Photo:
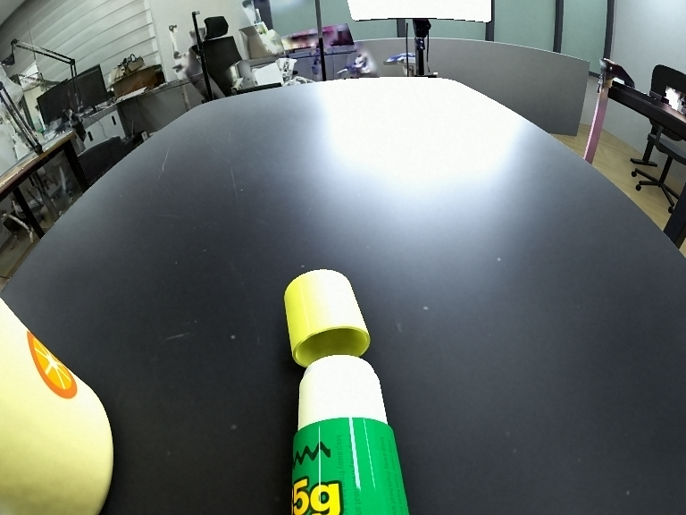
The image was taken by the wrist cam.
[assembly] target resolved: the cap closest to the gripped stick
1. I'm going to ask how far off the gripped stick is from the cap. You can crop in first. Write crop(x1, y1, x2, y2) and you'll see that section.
crop(190, 235, 470, 515)
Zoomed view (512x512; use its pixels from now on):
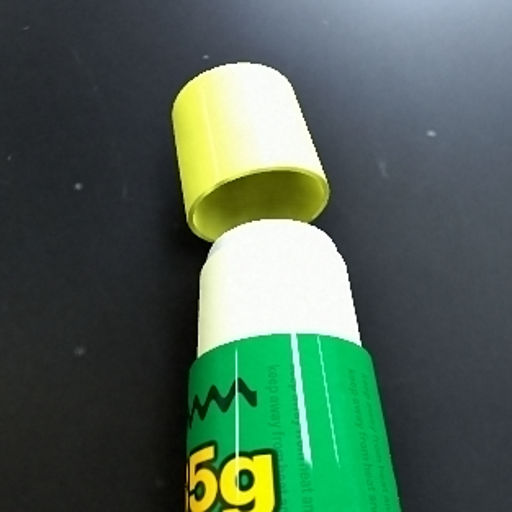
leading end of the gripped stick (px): (272, 259)
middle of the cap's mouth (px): (259, 210)
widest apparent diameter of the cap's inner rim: 132 px
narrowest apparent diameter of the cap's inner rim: 66 px
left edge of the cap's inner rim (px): (194, 225)
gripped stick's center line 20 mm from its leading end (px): (279, 349)
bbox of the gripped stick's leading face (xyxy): [207, 217, 336, 295]
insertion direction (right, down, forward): [-0.24, -0.64, 0.73]
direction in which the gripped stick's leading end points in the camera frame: [-0.07, -0.48, 0.87]
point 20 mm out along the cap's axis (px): (283, 296)
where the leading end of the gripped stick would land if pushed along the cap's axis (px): (257, 205)
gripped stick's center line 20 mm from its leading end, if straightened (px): (298, 355)

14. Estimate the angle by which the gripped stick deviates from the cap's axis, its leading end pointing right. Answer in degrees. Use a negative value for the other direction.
8

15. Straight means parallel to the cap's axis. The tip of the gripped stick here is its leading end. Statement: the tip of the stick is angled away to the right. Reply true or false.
true

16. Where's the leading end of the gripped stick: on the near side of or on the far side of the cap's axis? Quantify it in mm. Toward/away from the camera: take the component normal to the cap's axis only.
2.0 mm to the near side

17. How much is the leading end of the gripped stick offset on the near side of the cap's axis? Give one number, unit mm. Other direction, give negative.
2.0

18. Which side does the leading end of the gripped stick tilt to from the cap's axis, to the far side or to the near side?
far side

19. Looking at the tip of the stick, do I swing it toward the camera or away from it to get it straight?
Toward
